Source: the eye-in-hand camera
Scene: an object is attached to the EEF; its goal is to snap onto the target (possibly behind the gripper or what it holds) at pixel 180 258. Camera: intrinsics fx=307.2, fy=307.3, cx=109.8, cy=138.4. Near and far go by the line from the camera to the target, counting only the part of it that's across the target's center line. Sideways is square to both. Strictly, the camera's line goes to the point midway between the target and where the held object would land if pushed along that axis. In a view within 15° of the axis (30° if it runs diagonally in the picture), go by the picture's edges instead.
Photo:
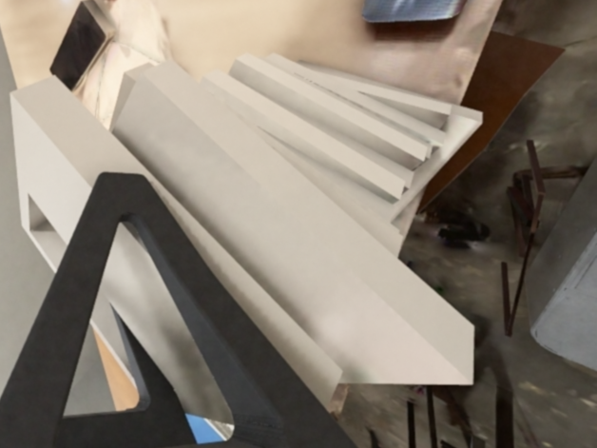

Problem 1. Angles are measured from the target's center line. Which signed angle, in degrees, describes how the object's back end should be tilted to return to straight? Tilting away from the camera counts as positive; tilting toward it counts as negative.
-4°
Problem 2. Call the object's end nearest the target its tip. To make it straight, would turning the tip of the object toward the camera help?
No
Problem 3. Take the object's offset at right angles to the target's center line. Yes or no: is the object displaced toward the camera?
No
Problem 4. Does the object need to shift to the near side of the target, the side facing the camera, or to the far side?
near
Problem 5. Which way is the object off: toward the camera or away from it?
Away from the camera, 8.8 mm.
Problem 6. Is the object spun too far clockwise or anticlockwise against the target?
anticlockwise
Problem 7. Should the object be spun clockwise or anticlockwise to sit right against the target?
clockwise
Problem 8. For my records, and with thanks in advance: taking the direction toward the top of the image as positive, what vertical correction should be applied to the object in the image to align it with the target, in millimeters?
-19.5 mm
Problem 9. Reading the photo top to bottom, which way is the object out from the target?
Toward the top
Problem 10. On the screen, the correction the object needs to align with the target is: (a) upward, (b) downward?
(b) downward
